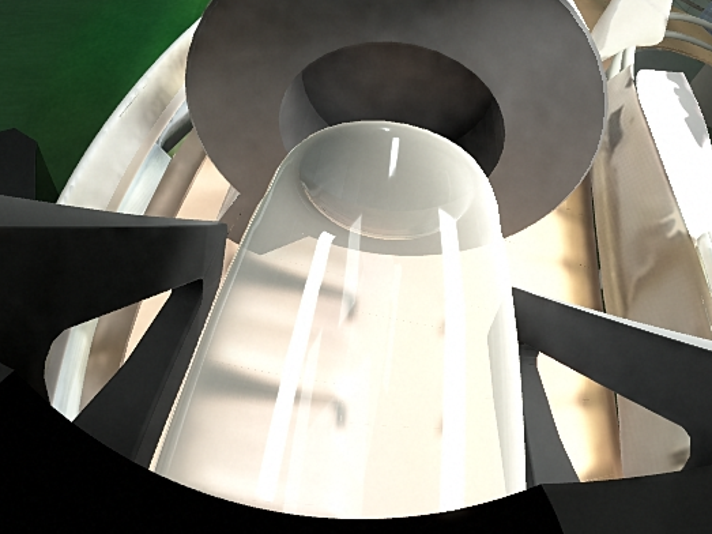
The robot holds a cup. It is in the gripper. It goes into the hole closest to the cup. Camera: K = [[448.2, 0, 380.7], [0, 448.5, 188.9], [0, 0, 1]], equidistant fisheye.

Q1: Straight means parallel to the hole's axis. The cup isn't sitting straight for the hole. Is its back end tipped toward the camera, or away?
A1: Away
